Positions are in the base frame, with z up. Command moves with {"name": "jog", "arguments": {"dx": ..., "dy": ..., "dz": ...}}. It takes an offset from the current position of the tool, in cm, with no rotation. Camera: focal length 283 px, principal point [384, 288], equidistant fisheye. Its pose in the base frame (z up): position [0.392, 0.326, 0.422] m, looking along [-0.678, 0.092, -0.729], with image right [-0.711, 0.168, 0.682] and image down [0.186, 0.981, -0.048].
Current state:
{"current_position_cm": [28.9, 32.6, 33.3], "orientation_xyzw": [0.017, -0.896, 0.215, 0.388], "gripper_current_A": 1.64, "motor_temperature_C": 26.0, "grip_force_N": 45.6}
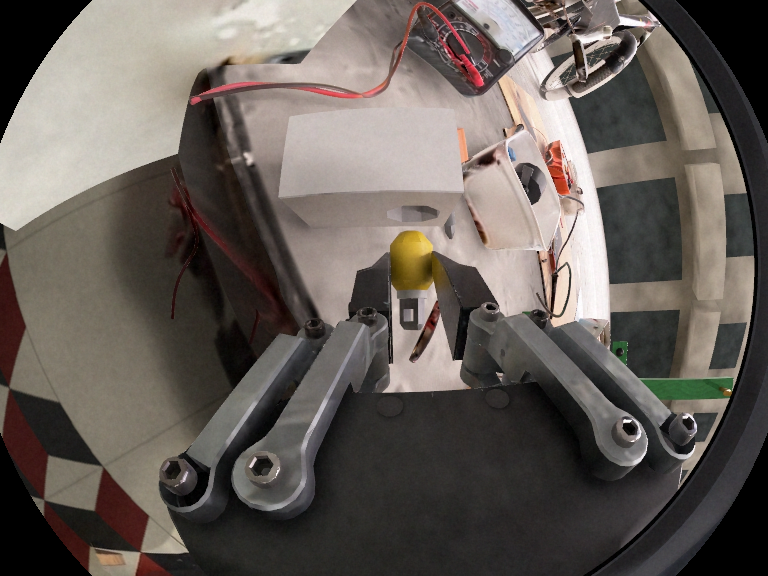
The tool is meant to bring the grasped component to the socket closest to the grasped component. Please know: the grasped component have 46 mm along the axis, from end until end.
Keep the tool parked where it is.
{"name": "jog", "arguments": {"dx": 0.0, "dy": 0.0, "dz": 0.0}}
